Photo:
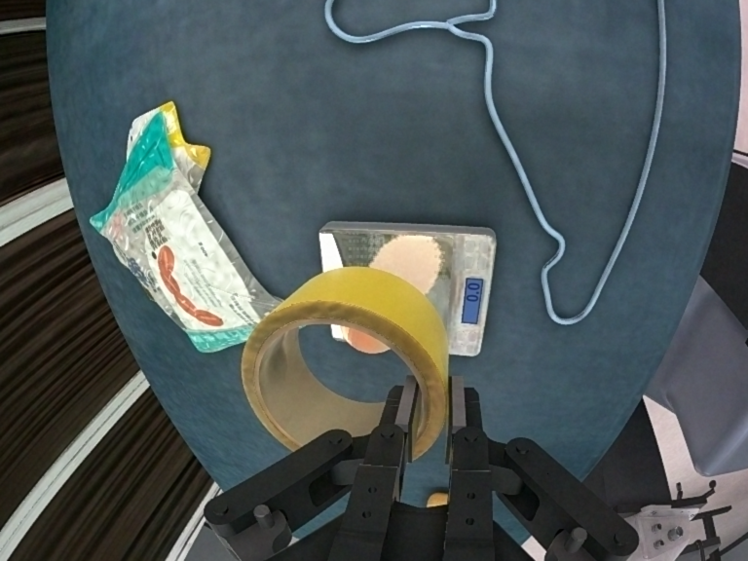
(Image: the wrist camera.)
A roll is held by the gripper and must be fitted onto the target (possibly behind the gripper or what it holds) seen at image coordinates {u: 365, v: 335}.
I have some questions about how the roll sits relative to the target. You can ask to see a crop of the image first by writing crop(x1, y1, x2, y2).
crop(220, 170, 480, 430)
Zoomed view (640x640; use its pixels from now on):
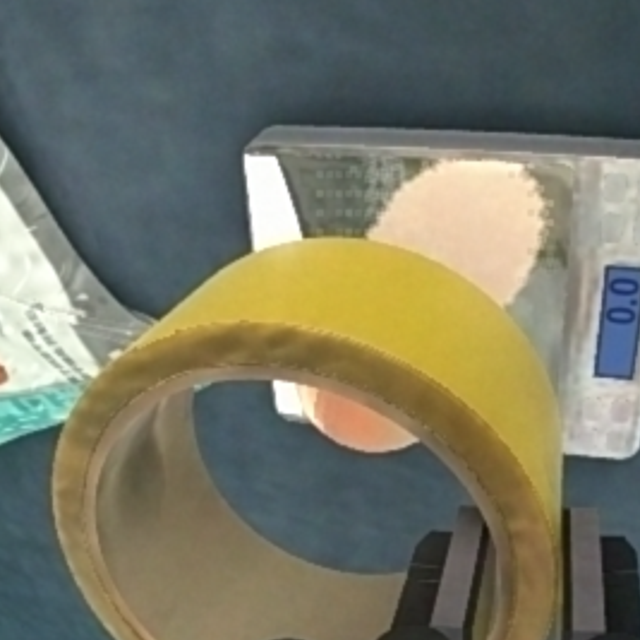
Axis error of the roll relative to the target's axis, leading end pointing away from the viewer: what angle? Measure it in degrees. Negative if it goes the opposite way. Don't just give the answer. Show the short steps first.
Leading end at (348, 441)
50 mm back along its center line: (288, 565)
If it were straight, that would be at (275, 599)
The difference has a component of 31.1 px toward the viewer
At about 2.83 px/mm, that's 31.1 / 2.83 = 11.0 mm
Its rear end leans asin(11.0 / 50) = 13° that way, so its leading end points away from the viewer
So: 13
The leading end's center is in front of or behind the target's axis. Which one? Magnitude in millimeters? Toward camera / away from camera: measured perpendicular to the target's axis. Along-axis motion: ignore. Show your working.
Leading end at (348, 441), target at (356, 406)
Gap along the axis ≈ 15.0 mm
Pushed straight on, it lands at (365, 403)
Its miss has a component of 7.3 px toward the viewer
Scale that way ≈ 2.88 px/mm
Offset = 7.3 / 2.88 = 2.5 mm
So: 2.5 mm in front
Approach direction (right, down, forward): [0.27, -0.49, 0.83]
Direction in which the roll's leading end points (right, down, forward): [0.20, -0.31, 0.93]
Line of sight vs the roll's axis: 32°
